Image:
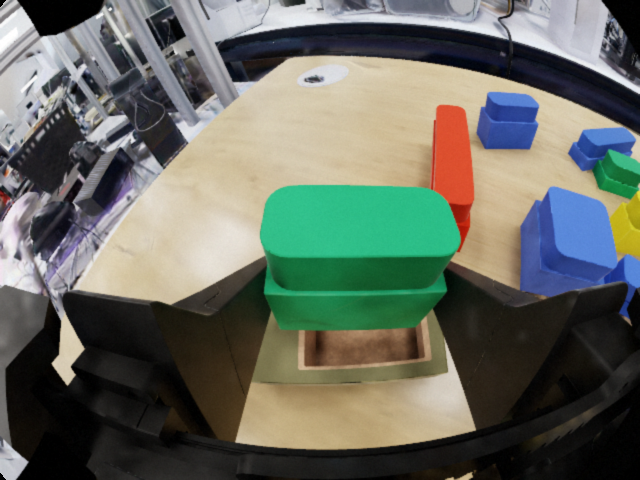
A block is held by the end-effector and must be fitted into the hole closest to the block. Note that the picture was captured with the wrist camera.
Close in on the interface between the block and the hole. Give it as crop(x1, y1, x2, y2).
crop(220, 170, 440, 390)
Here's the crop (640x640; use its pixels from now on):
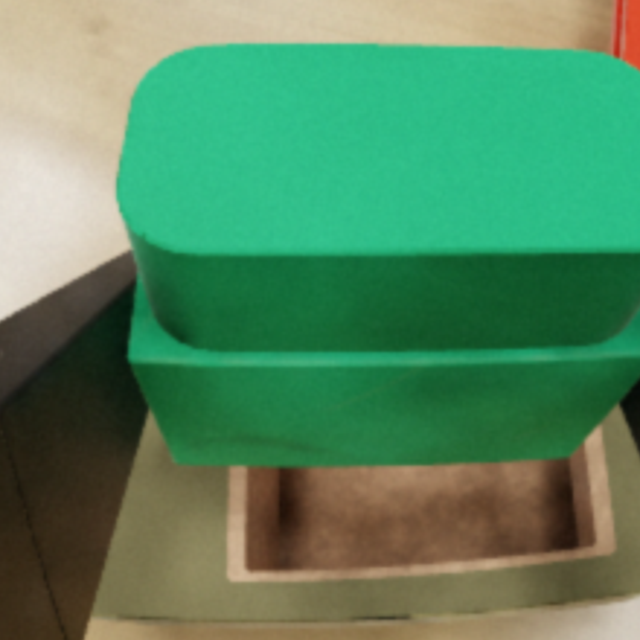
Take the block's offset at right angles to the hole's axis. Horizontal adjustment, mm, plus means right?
3.2 mm
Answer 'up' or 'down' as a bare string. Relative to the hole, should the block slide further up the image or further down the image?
down
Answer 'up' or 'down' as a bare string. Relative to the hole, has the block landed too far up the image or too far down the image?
up
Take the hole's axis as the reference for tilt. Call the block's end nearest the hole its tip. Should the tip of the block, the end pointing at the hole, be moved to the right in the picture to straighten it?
Yes
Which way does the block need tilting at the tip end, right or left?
Right
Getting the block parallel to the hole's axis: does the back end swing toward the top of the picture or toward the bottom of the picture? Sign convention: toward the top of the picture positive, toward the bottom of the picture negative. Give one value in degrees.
-4
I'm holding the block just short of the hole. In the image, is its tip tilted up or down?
Down
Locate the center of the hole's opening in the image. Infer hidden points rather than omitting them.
(413, 474)
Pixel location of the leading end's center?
(373, 375)
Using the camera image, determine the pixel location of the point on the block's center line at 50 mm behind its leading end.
(408, 185)
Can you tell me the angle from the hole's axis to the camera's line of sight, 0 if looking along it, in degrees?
13°
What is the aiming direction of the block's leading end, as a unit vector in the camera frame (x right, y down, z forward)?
[0.01, 0.60, 0.80]
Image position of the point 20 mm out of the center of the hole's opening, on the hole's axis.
(404, 450)
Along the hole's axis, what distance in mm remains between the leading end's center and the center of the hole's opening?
Hard to tell when looking along the axis: roughly 19 to 36 mm. A side view would help.
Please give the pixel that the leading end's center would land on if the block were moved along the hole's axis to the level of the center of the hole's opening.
(395, 428)
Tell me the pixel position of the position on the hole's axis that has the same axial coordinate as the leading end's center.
(396, 431)
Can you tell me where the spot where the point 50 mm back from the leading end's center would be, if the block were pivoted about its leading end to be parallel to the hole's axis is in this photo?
(310, 221)
